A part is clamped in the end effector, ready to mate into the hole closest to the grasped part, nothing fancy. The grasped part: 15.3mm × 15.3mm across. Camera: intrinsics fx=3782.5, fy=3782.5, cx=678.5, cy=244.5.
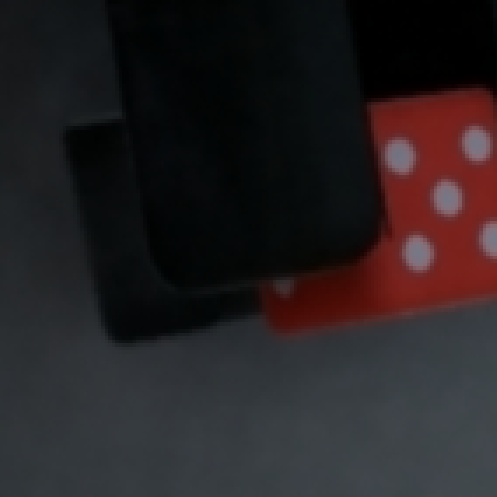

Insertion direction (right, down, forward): [-0.66, 0.14, 0.74]
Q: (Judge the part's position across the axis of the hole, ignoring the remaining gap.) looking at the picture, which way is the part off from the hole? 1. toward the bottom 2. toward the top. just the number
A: 1
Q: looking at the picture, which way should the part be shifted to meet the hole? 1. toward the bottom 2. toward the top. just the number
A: 2
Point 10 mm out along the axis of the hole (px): (251,198)
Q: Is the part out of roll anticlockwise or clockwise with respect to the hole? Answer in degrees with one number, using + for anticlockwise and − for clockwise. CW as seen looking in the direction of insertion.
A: -1
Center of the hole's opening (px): (178,216)
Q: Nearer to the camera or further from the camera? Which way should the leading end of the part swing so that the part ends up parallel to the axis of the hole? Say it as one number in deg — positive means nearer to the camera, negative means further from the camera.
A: +2
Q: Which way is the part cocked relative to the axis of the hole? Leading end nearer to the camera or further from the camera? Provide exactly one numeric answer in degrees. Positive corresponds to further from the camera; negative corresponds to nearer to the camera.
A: +2
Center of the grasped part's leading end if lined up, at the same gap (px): (319,181)
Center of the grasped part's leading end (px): (325,224)
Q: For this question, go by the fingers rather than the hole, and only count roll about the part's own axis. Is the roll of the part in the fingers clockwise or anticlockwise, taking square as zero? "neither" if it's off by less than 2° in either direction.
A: neither
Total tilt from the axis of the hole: 2°
